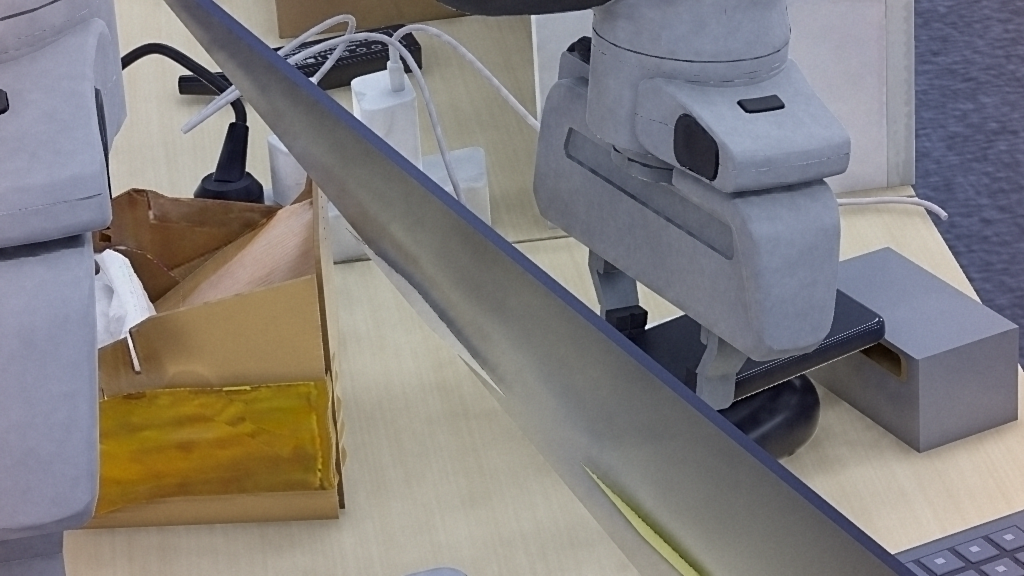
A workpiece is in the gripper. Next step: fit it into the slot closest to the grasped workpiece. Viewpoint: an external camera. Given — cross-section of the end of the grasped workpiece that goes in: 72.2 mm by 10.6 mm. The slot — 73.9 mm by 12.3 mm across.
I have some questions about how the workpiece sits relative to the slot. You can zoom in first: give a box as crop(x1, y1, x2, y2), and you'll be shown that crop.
crop(610, 120, 950, 460)
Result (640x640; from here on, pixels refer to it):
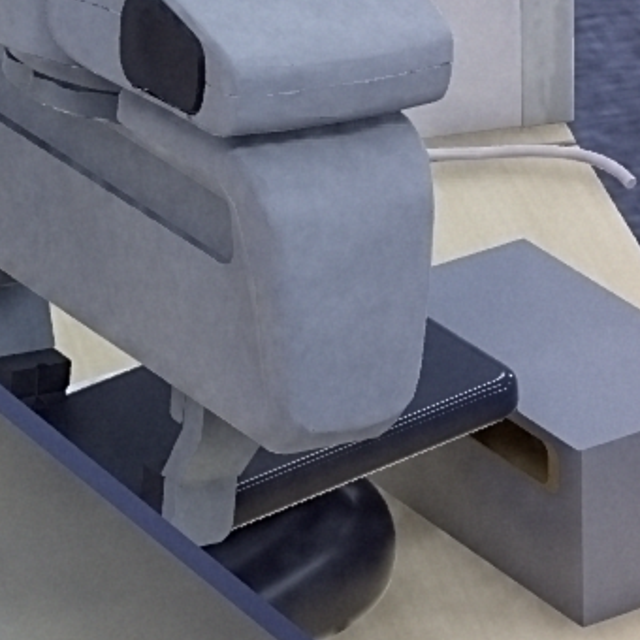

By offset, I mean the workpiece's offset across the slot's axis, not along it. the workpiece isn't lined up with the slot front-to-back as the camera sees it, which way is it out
forward, toward the camera

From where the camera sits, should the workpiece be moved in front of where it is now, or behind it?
behind

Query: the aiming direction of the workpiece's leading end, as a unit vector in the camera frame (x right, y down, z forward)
[0.86, -0.33, 0.40]

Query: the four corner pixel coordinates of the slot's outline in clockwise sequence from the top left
[384, 337], [548, 445], [548, 488], [385, 379]

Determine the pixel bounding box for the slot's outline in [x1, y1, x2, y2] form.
[384, 337, 548, 488]

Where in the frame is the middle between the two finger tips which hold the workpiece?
[101, 480]

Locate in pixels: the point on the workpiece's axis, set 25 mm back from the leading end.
[368, 372]

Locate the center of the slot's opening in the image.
[465, 411]

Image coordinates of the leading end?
[449, 340]

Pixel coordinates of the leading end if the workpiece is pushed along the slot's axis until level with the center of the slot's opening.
[458, 337]

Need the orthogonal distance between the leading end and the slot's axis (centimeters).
2.03 cm
